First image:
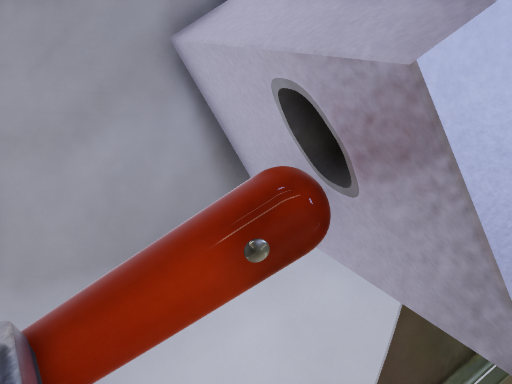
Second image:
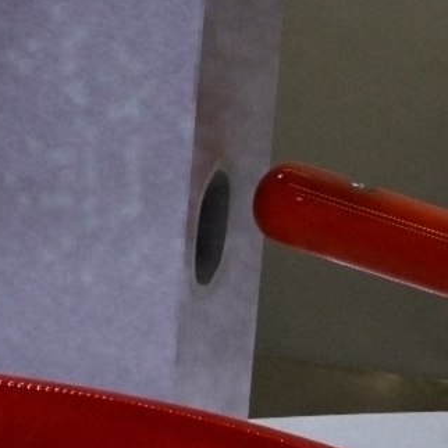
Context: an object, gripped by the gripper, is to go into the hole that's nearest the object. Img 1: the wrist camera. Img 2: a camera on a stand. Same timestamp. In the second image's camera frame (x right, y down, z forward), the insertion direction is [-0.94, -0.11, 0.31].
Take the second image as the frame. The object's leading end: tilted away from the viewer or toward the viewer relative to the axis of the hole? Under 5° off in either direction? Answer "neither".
neither

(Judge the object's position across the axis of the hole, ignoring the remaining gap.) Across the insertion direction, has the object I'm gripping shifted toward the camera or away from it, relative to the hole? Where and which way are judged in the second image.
It has shifted away from the camera.

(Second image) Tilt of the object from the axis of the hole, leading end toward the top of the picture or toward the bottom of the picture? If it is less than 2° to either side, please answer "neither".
Up

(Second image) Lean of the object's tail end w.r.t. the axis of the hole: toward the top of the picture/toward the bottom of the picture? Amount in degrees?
Down, 11°

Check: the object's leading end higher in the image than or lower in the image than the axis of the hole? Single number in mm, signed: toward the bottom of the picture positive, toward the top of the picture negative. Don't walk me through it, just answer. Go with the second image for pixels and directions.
-7

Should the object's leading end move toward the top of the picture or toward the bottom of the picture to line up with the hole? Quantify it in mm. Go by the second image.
Down, 7 mm

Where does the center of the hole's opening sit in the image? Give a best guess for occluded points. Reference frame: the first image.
(314, 139)

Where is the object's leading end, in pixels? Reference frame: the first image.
(322, 188)

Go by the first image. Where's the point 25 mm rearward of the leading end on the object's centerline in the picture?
(211, 258)

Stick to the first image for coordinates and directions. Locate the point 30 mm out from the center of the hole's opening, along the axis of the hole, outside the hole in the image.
(190, 229)

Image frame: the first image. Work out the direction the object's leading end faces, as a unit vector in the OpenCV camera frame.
[0.85, -0.53, 0.01]

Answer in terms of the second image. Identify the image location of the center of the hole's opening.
(212, 228)

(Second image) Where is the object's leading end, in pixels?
(255, 190)

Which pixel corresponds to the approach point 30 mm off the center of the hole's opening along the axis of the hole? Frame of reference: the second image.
(393, 251)

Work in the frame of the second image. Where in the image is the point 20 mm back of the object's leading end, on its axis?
(370, 229)

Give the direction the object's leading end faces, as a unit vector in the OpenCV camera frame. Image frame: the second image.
[-0.92, -0.31, 0.25]

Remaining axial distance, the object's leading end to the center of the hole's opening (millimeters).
5 mm

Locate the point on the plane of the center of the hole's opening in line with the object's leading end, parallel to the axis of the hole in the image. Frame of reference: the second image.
(224, 186)

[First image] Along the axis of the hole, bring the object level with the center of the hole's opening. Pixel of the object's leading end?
(343, 172)

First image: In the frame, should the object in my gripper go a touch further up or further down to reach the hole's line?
up

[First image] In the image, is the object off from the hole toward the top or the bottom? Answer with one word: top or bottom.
bottom
